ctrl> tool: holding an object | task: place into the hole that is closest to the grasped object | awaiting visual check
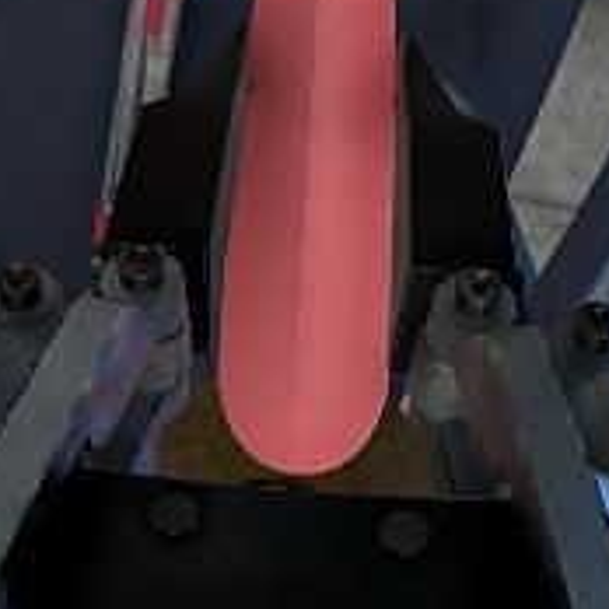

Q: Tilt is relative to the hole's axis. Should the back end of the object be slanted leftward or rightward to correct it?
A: It should be slanted rightward.
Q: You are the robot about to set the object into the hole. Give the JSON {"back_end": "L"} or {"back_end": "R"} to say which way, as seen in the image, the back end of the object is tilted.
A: {"back_end": "L"}
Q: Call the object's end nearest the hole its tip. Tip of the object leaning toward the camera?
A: Yes
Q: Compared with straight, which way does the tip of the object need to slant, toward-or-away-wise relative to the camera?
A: Away from the camera
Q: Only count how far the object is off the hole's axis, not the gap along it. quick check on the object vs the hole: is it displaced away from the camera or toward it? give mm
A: toward the camera, 3 mm
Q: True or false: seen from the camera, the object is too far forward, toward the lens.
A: True
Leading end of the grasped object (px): (297, 456)
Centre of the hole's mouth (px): (296, 494)
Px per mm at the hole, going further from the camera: 3.7
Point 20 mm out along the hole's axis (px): (315, 433)
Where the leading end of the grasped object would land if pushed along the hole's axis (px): (284, 501)
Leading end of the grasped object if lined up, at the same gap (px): (310, 449)
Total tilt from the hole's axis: 14°
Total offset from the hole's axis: 3 mm
